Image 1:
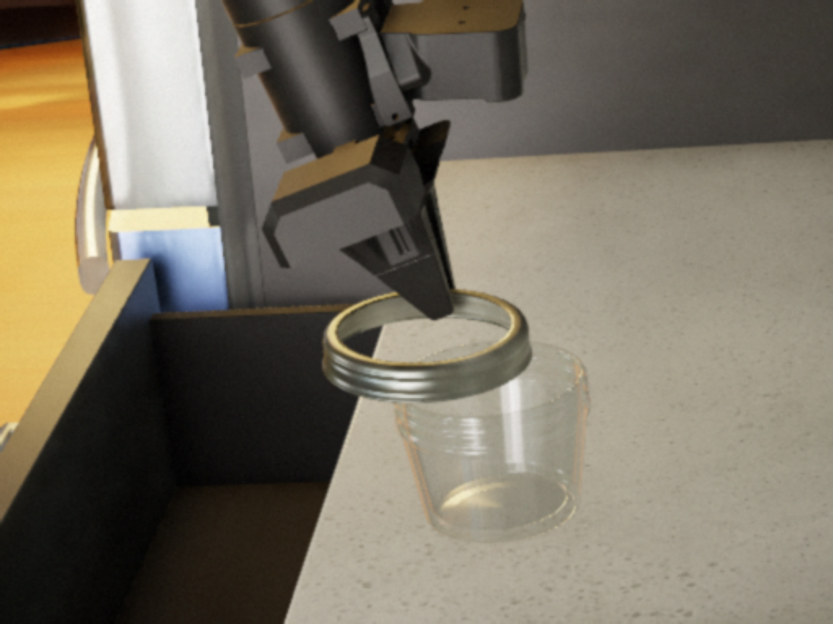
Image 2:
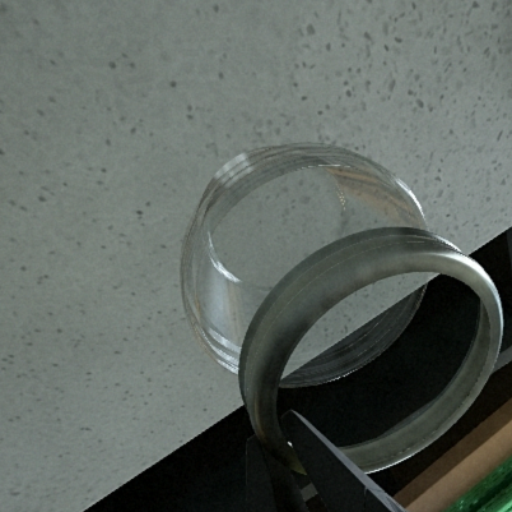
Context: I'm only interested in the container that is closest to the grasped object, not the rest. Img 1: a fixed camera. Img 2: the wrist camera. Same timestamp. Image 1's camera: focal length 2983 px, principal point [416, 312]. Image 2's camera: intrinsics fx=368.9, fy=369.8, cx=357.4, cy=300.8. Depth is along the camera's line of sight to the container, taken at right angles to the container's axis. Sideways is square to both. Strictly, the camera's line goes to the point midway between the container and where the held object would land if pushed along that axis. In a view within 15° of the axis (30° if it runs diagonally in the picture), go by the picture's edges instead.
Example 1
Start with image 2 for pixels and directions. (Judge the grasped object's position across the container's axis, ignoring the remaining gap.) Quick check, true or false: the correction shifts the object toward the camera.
True
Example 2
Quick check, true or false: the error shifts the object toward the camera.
False
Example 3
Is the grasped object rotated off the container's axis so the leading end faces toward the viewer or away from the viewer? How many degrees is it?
away, 2°
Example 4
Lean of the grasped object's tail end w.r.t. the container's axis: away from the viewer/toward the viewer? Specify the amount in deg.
toward, 2°
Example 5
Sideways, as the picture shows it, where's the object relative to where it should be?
Too far right
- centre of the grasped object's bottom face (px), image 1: [427, 359]
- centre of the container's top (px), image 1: [489, 377]
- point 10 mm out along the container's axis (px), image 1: [487, 355]
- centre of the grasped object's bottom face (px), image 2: [373, 353]
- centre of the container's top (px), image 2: [324, 290]
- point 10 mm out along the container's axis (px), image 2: [336, 306]
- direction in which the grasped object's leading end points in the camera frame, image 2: [-0.40, -0.46, 0.79]
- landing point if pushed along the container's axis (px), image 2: [360, 335]
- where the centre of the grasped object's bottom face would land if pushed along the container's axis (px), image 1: [430, 382]
